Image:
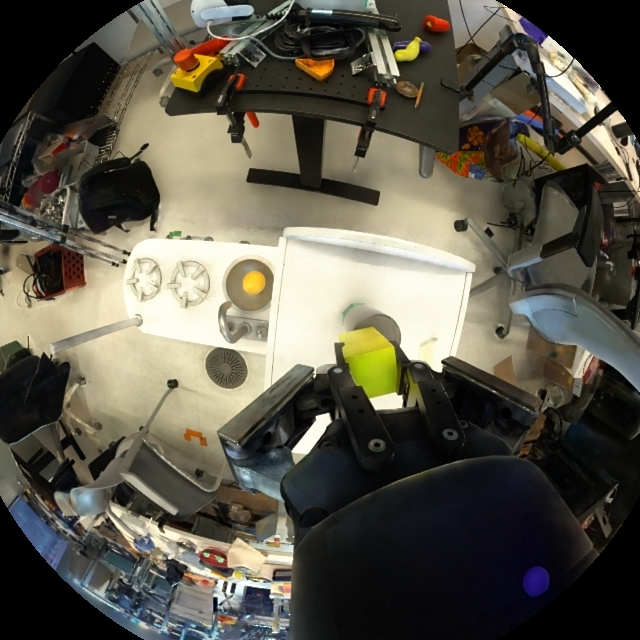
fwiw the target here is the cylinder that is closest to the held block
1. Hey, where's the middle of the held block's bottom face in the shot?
(358, 347)

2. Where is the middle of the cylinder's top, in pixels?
(377, 340)

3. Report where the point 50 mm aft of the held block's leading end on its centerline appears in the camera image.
(370, 369)

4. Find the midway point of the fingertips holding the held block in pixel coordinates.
(364, 354)

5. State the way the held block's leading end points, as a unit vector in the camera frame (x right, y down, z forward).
[0.00, -0.16, 0.99]

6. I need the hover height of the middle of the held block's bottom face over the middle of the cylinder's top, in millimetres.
3.5 mm

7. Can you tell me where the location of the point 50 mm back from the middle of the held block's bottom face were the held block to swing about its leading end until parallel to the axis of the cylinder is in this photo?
(372, 371)

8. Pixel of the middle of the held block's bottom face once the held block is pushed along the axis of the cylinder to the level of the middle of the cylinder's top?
(357, 346)

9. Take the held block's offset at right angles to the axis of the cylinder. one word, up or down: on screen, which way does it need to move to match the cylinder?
up

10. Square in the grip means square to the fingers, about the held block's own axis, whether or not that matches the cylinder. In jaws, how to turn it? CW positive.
+11°

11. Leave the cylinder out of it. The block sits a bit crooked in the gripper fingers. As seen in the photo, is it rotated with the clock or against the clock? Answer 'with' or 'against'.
against

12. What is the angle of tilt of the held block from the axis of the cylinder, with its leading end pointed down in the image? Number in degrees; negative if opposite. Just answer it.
+2

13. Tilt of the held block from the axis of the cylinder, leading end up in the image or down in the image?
Down
